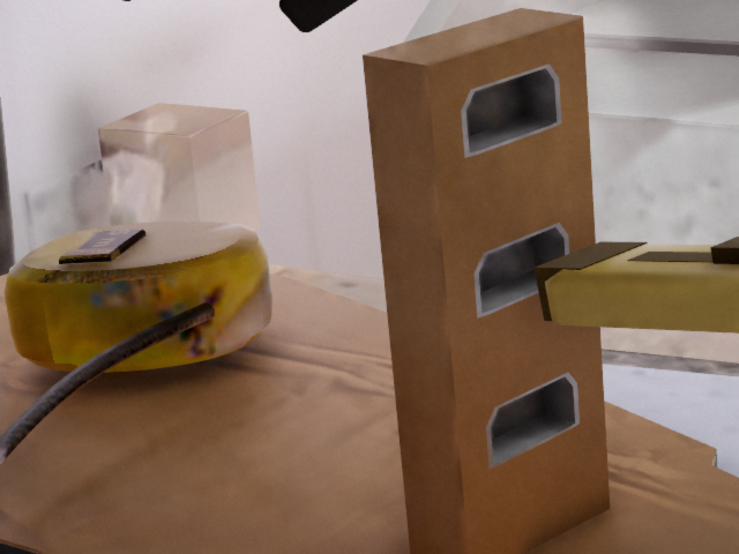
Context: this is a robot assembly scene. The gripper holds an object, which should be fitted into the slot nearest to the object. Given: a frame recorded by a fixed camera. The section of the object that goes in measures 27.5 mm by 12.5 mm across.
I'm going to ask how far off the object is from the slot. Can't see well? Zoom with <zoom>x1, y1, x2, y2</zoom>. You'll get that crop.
<zoom>359, 150, 739, 530</zoom>
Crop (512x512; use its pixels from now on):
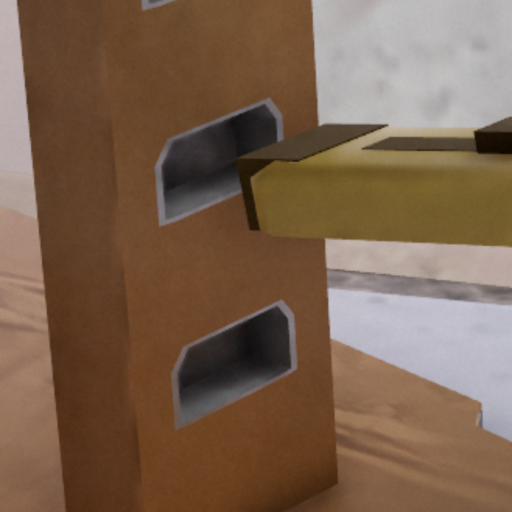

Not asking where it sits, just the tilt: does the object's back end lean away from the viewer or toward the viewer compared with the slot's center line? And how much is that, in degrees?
5.4° toward

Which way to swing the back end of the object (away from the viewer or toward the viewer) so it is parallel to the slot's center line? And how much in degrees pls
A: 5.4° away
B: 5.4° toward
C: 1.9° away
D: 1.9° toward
A

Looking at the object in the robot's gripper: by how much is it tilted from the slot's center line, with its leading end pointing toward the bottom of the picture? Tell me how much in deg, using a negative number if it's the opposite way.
9.4

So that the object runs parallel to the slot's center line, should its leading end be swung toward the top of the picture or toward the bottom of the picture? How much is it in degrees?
9.4° up

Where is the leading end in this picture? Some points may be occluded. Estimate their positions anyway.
[287, 176]

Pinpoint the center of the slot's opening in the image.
[221, 159]

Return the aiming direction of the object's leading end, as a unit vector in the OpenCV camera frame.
[-0.63, -0.02, 0.78]

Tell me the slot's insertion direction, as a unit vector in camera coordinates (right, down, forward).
[-0.66, -0.20, 0.72]

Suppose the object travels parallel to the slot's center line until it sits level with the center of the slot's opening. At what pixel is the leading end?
[223, 159]
